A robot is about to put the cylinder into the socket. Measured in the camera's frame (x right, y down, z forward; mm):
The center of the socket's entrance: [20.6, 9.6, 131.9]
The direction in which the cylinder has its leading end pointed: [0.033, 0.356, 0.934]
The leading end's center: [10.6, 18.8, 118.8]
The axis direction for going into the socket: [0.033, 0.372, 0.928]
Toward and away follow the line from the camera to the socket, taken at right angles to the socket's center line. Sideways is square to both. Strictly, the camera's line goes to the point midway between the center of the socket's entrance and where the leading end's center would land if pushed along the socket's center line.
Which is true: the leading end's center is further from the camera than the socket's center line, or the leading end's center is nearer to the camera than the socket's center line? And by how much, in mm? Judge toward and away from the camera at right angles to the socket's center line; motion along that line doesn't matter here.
nearer, 15.9 mm
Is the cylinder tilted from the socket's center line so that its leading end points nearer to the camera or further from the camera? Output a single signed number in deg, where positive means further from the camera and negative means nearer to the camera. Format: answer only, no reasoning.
1
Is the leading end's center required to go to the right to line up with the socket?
yes
